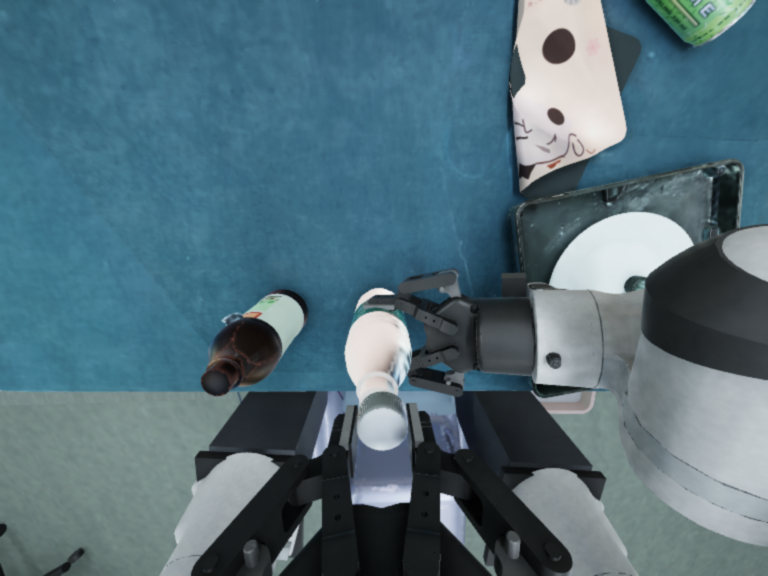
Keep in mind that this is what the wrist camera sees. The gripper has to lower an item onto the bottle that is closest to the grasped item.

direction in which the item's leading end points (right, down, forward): [-0.01, -0.23, 0.97]
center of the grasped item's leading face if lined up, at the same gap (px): (376, 412)
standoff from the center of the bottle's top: 11 mm
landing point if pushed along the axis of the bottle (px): (382, 402)
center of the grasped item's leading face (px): (382, 412)
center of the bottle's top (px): (376, 403)
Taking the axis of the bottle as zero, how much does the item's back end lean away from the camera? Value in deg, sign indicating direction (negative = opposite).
-1
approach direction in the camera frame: [-0.01, -0.24, 0.97]
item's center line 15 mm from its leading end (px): (382, 427)
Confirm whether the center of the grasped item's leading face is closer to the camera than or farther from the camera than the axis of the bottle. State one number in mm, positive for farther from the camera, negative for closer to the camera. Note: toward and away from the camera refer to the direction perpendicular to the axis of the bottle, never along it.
0
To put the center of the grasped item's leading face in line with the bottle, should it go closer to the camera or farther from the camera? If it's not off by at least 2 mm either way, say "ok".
ok
